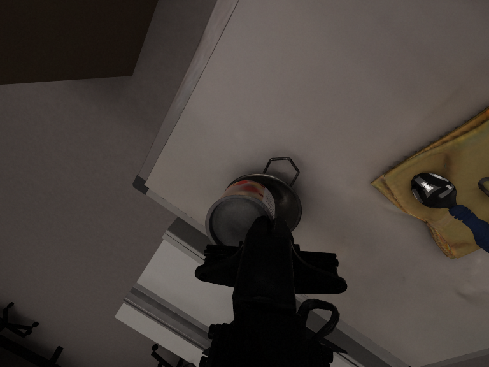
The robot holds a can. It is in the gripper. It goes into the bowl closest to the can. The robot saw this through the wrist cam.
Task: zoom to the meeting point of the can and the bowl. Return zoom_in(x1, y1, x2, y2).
zoom_in(170, 120, 320, 270)
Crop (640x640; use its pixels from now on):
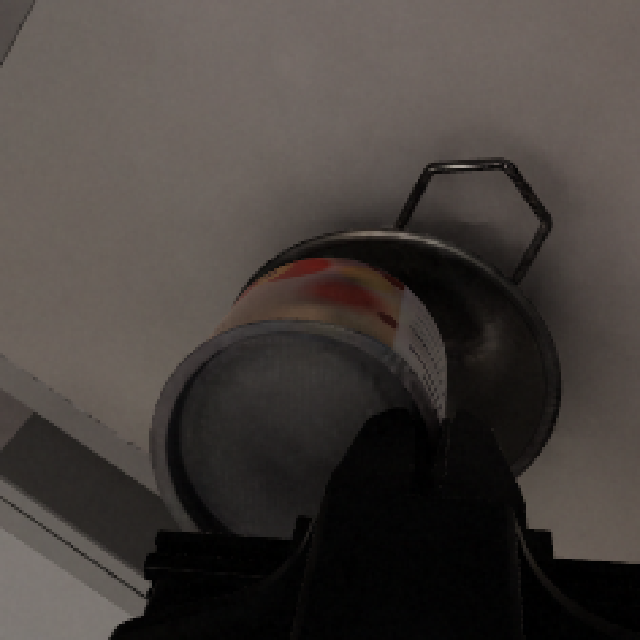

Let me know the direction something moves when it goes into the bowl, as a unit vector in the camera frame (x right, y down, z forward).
[0.20, -0.46, 0.86]

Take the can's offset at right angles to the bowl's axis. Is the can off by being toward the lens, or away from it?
Toward the lens, 7.8 mm.

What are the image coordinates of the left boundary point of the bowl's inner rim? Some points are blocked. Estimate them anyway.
(234, 339)

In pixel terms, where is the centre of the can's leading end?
(331, 366)

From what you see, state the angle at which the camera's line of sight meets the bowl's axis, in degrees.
36°

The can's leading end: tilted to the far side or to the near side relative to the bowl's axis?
Far side

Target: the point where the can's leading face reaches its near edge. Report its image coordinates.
(361, 260)

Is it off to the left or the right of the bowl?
left

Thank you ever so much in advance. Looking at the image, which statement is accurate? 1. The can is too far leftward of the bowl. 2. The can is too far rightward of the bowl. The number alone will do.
1

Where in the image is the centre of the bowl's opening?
(384, 384)

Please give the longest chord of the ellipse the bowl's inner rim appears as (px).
314 px

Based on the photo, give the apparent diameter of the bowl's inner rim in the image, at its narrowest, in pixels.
256 px

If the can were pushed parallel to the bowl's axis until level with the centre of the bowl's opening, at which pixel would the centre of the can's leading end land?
(337, 347)

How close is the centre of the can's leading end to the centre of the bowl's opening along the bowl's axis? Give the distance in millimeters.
10.0 mm

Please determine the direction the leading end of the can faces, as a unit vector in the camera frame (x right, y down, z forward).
[0.15, -0.28, 0.95]

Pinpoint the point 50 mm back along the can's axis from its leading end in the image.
(300, 449)
